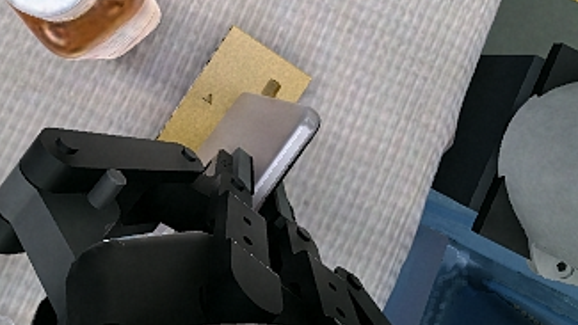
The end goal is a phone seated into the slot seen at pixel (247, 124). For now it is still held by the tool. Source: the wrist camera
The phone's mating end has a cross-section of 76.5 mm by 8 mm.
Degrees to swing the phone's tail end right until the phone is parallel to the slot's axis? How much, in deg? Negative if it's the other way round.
-1
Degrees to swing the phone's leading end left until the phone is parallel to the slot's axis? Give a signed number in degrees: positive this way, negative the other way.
-1
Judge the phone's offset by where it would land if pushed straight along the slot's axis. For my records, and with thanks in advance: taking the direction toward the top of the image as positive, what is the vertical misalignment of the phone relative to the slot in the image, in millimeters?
-4 mm
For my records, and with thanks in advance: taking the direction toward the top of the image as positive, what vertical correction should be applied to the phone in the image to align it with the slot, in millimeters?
+4 mm
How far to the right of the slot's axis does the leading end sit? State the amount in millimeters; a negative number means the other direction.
-27
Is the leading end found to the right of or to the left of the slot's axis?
Left
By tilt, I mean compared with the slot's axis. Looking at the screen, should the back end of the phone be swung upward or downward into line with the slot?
downward
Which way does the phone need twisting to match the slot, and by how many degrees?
Counterclockwise, 4°
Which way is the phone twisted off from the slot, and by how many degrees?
Clockwise, 4°
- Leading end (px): [214, 137]
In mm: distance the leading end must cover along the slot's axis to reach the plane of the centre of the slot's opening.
Hard to tell when looking along the axis: about 20 to 57 mm. A side view would settle it.
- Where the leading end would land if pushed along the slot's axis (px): [211, 131]
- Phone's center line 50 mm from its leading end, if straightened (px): [219, 152]
